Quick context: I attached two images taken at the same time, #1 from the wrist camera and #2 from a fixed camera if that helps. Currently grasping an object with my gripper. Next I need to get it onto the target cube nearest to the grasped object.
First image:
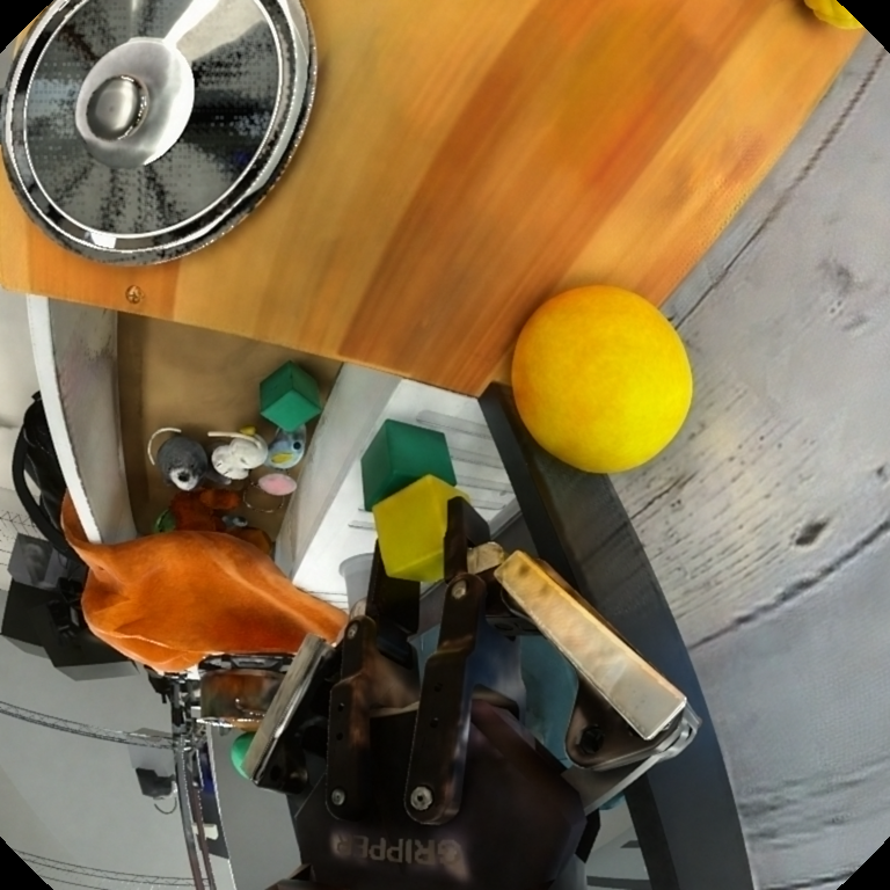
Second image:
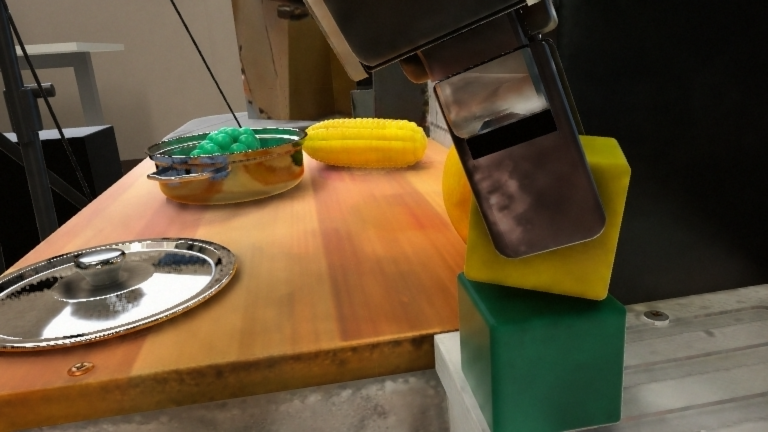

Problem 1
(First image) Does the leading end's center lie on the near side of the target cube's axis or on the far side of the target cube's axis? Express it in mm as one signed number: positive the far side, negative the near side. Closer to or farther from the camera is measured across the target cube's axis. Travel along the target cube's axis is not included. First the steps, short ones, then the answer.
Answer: The first image: leading end at (421, 499), target cube at (410, 499)
The second image: leading end at (534, 265), target cube at (534, 285)
Let g be the gap along the axis, d the offset away from the first image's camera, and s the offset to the right in the first image
s ≈ 4.1 mm
In the first image it looks 0.9 mm out along the axis: 0.85 g + 0.53 d - 0.01 s = 0.9
In the second image it looks -0.1 mm across the axis (right is positive): 0.83 d + 0.56 s = -0.1
Solving: g = 2.9 mm, d = -2.9 mm
So: -2.9
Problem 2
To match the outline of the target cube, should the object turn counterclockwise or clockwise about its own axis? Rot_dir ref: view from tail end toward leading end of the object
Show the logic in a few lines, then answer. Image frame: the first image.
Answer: Across its leading end, its midline runs from (393, 514) to (451, 483)
Matched to the target cube, that would run from (404, 516) to (440, 480)
So it's rolled about 24° clockwise
So: counterclockwise
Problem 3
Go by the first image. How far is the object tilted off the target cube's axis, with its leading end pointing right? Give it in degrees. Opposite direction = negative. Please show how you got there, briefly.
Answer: Leading end at (421, 499)
20 mm back along its center line: (433, 545)
If it were straight, that would be at (430, 544)
The difference has a component of 2.5 px right
At about 2.67 px/mm, that's 2.5 / 2.67 = 0.9 mm
Its tail end leans asin(0.9 / 20) = 3° that way, so its leading end points left
So: -3
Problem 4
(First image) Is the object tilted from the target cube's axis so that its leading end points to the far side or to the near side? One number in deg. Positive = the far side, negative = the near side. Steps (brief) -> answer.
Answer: If it were straight, the object would be seen about 58° from end-on
It's seen about 64° from end-on
Its tail end leans 64 - 58 = 6° to the far side, so its leading end points to the near side
So: -6
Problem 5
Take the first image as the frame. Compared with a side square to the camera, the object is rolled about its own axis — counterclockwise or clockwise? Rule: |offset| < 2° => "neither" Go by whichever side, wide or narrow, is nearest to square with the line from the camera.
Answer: counterclockwise
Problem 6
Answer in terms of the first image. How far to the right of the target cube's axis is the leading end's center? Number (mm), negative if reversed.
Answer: 4.1
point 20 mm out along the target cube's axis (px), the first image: (419, 542)
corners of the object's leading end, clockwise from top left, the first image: (369, 506), (429, 471), (469, 493), (414, 522)
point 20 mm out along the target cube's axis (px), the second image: (536, 201)
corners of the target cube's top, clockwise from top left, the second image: (455, 268), (567, 256), (630, 306), (492, 323)
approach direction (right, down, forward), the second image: [0.06, 0.95, 0.30]
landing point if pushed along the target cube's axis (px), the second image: (534, 276)
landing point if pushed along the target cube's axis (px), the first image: (420, 493)
